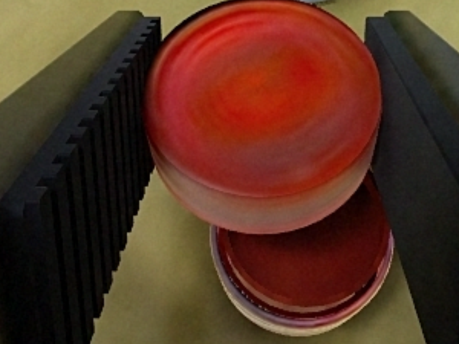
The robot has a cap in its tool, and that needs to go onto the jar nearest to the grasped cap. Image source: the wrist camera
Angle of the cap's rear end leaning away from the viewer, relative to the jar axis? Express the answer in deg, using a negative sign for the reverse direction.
10
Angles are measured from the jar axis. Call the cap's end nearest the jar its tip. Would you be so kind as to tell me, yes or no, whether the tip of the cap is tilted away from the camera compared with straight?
No
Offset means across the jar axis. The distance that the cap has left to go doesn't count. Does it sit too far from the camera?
Yes.
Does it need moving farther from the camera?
No.
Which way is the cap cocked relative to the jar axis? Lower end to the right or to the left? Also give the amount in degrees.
Right, 2°
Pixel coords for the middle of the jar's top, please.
(305, 218)
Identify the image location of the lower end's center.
(262, 129)
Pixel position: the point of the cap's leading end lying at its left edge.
(152, 118)
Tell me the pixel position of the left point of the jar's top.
(220, 208)
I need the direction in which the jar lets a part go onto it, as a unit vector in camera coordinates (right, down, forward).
[0.00, 0.40, 0.92]
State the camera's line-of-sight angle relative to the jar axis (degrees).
13°
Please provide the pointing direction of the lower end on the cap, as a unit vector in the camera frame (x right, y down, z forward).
[0.01, 0.55, 0.83]
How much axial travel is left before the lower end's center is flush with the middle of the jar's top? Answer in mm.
Unclear from nearly end-on: probably 12 to 25 mm. A side view would help.
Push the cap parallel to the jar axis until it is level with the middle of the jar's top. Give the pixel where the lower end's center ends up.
(262, 159)
